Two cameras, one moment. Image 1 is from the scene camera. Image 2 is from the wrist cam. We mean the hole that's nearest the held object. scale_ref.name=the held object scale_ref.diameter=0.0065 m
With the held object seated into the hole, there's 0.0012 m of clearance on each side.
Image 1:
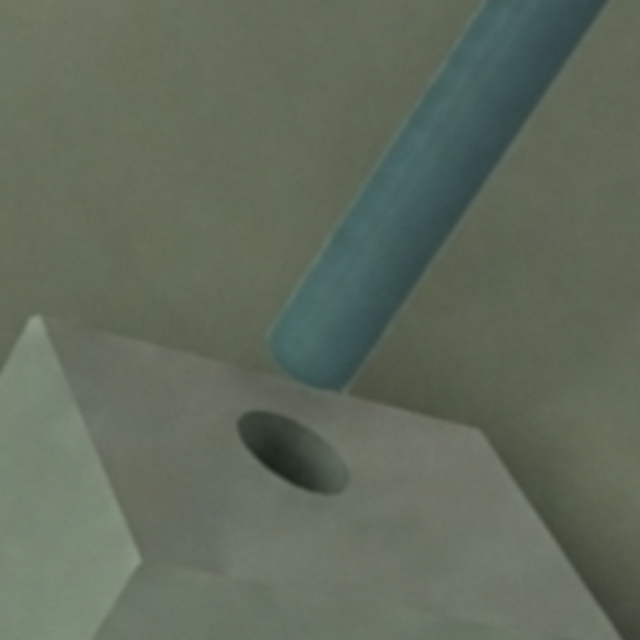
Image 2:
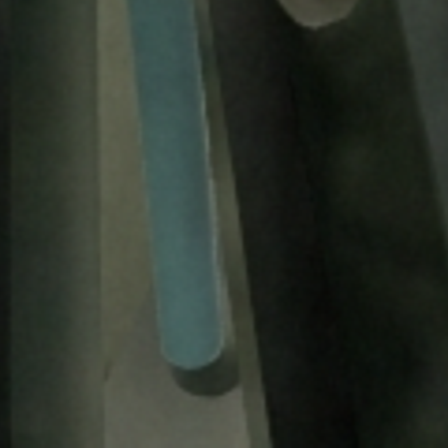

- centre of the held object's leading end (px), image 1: (301, 370)
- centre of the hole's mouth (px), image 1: (294, 451)
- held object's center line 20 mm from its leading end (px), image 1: (463, 125)
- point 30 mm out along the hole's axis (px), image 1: (524, 90)
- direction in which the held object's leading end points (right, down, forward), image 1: [-0.52, 0.78, 0.34]
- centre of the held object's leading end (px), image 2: (192, 347)
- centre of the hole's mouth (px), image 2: (209, 359)
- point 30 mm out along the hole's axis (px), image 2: (195, 183)
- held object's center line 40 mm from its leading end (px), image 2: (167, 74)
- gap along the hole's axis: 6.1 mm
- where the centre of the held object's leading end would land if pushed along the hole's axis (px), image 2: (195, 380)
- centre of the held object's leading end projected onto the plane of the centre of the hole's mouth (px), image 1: (258, 439)
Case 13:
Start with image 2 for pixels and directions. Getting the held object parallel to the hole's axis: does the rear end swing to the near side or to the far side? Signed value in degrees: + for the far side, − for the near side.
-4
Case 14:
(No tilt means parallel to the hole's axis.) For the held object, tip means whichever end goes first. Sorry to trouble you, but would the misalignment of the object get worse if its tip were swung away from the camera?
No
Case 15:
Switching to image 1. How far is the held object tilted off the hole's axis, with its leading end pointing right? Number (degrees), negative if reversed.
-1
